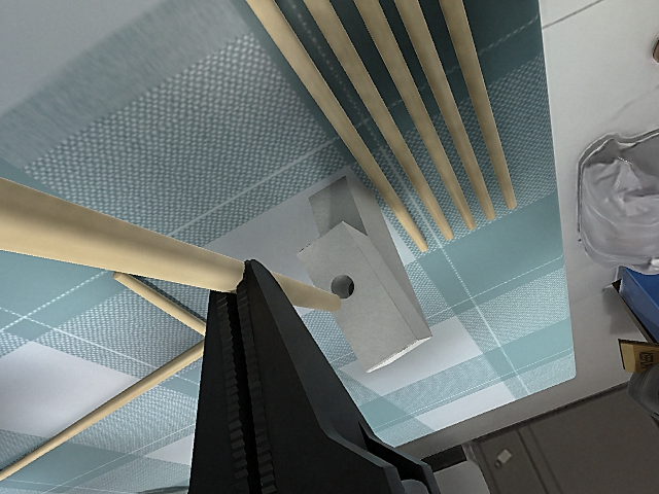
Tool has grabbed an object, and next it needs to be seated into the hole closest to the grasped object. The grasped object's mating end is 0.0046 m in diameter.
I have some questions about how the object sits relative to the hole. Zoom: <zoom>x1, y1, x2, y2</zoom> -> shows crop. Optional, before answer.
<zoom>260, 240, 400, 380</zoom>
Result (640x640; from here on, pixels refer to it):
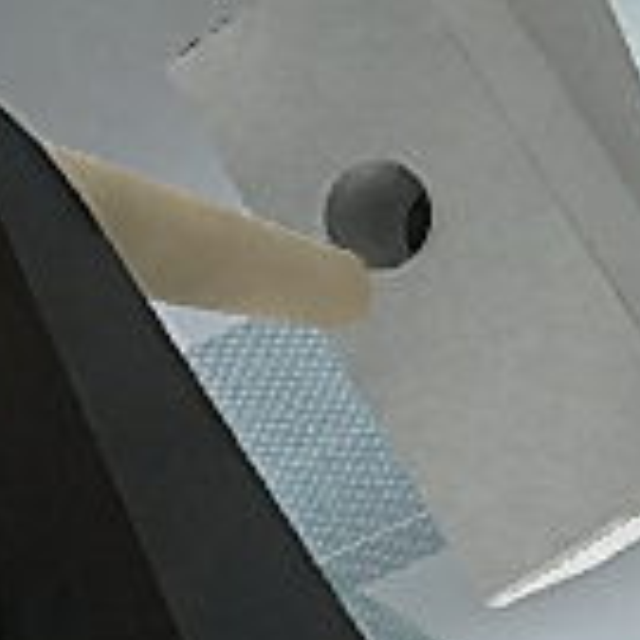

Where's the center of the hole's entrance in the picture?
(377, 215)

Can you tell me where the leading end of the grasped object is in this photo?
(336, 290)

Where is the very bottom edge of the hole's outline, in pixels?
(370, 270)

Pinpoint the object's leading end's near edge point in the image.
(376, 296)

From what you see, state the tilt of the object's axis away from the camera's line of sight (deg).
20°

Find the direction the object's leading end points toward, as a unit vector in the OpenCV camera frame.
[0.34, 0.19, 0.92]

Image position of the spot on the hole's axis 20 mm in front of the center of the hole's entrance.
(258, 192)

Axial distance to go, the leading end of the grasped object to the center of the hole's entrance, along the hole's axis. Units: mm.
16.9 mm

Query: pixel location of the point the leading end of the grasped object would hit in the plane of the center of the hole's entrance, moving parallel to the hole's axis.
(429, 298)

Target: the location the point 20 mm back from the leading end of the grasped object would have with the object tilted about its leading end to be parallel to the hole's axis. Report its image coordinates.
(188, 278)

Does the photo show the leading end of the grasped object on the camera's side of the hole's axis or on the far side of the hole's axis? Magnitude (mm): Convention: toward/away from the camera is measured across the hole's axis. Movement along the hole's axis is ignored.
Camera's side, 3.7 mm

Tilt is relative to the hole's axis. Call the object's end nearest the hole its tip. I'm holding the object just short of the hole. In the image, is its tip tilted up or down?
Down

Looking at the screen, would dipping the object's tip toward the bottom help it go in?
No

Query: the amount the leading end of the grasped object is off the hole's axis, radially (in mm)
5.7 mm
